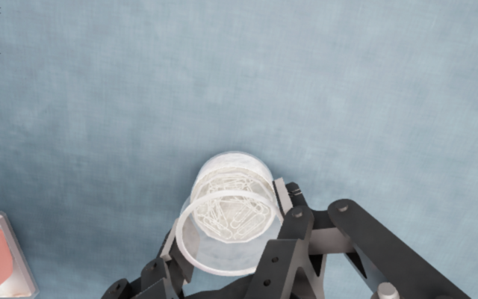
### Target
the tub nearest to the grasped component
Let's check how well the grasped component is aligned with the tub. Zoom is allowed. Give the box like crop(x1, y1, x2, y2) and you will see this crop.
crop(170, 110, 330, 270)
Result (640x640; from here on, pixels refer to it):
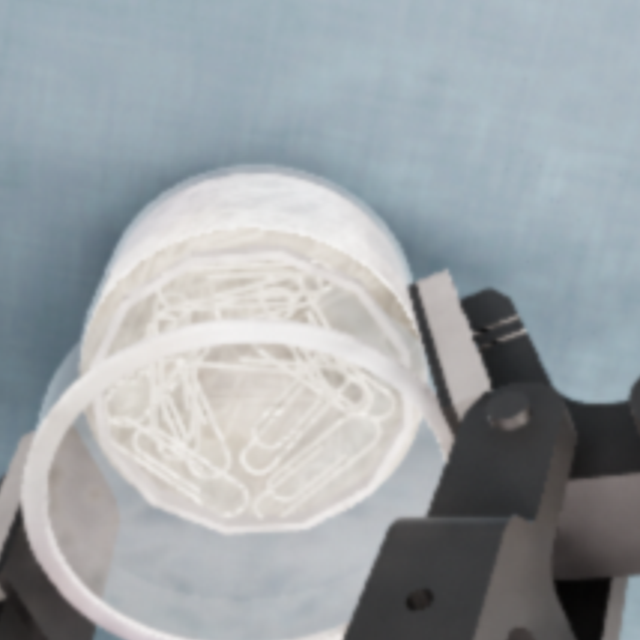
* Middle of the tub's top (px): (251, 400)
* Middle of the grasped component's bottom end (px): (247, 450)
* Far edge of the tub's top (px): (240, 535)
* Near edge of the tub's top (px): (264, 250)
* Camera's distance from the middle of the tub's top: 16.8 cm
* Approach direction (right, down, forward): [0.02, -0.32, 0.95]
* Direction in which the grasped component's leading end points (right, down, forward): [-0.04, -0.42, 0.91]
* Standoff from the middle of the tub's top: 18.4 mm
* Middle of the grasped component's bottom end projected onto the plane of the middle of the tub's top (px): (253, 383)
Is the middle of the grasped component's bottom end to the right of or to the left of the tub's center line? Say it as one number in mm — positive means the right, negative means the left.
0.1
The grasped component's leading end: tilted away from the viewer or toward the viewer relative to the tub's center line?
Toward
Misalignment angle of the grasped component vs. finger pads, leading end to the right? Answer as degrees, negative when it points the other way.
0
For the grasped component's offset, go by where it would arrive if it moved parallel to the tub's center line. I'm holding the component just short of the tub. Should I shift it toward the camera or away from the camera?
I should shift it away from the camera.
